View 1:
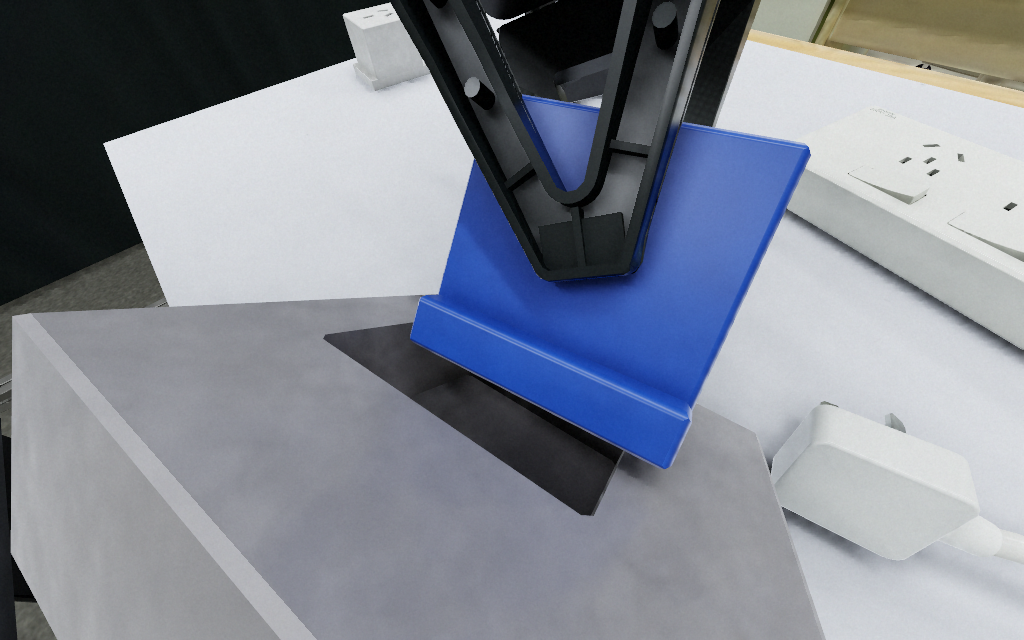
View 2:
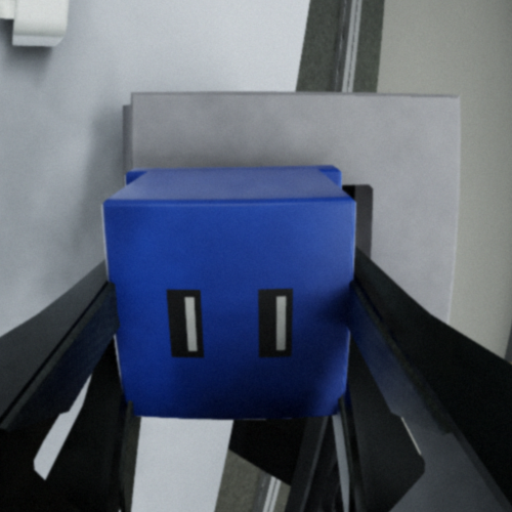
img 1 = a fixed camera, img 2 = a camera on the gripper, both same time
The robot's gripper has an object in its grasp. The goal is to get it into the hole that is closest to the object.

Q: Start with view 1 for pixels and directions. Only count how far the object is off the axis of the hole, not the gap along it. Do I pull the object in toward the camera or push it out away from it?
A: Pull it in toward the camera, 8 mm.
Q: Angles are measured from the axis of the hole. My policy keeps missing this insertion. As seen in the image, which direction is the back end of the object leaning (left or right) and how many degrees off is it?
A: Left, 3.3 degrees
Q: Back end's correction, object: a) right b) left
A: a
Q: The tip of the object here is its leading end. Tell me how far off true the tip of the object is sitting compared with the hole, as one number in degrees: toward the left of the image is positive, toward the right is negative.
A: -3.3°
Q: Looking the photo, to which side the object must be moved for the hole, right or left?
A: Left
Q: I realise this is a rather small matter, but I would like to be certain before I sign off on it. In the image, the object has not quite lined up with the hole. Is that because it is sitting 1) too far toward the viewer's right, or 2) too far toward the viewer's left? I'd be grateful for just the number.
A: 1
